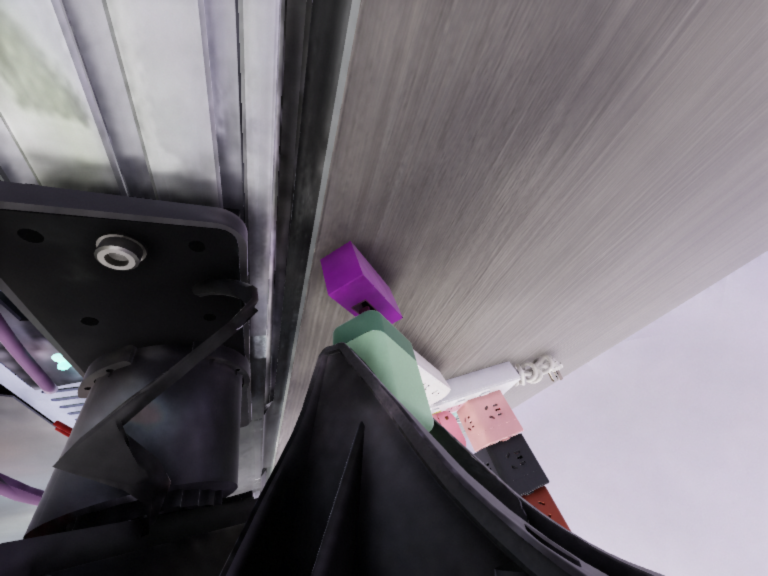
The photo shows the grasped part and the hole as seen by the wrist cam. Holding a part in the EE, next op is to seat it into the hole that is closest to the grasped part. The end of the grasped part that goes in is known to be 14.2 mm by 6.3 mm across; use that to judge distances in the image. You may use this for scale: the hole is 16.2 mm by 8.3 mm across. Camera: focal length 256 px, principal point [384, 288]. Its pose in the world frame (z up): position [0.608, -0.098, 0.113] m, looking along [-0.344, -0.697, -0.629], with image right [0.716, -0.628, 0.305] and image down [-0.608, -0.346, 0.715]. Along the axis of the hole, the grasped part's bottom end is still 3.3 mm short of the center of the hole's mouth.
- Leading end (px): [370, 314]
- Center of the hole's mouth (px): [366, 310]
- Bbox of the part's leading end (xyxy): [358, 304, 381, 323]
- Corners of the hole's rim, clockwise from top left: [352, 308], [365, 300], [378, 313], [366, 319]
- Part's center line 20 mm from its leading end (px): [375, 343]
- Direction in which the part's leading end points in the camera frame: [-0.16, -0.66, 0.74]
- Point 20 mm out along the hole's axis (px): [376, 340]
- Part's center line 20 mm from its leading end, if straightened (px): [381, 344]
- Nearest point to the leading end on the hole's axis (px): [367, 315]
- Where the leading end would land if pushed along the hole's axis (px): [368, 309]
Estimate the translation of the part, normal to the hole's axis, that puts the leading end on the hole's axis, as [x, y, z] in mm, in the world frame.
[-1.3, 0.9, 0.0]
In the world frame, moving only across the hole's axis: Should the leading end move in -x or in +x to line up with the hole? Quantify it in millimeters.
-x, 1.3 mm
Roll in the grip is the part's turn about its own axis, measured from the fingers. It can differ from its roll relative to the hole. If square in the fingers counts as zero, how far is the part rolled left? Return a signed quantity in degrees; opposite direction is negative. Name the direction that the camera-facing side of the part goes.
1
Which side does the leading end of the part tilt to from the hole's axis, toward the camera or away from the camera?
Away
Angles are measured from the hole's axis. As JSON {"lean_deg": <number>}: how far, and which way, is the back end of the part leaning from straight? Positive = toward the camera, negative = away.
{"lean_deg": 8}
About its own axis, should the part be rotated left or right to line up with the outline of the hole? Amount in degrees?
Right, 4 deg
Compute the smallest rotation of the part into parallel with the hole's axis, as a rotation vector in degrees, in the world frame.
[11, 2, 0]
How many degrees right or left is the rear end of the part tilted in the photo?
8° left.
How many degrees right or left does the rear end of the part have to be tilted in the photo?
8° right.
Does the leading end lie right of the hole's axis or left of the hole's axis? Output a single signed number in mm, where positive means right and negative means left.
1.6
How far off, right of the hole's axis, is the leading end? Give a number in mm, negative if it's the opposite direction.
1.6
